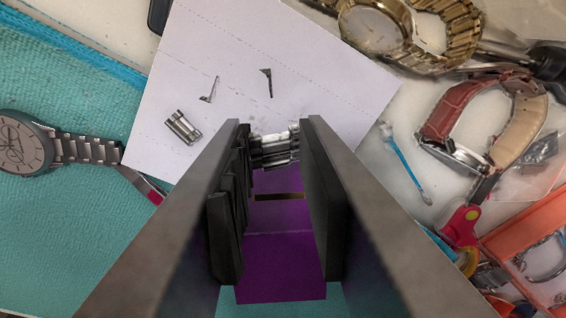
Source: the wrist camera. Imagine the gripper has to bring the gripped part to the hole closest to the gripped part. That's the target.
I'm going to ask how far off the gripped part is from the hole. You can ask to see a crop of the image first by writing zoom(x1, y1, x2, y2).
zoom(220, 90, 350, 220)
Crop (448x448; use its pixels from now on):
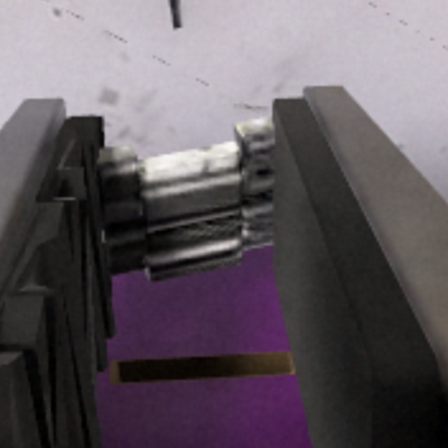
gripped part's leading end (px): [193, 269]
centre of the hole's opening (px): [203, 367]
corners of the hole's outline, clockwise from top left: [118, 361], [288, 351], [292, 373], [115, 383]
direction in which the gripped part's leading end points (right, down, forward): [0.02, 0.77, 0.63]
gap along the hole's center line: 12.1 mm
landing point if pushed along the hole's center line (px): [200, 368]
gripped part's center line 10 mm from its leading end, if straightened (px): [187, 178]
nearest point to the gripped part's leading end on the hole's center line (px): [197, 268]

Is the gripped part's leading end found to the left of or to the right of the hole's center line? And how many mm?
0.3 mm left

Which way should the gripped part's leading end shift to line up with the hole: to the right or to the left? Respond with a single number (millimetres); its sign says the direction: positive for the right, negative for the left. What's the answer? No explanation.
0.3

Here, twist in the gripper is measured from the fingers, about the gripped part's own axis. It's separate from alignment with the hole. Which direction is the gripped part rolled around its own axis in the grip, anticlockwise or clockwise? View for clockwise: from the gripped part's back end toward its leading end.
anticlockwise

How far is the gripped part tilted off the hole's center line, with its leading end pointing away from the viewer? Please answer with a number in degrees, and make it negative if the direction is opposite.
14

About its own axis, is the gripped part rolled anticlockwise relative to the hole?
yes
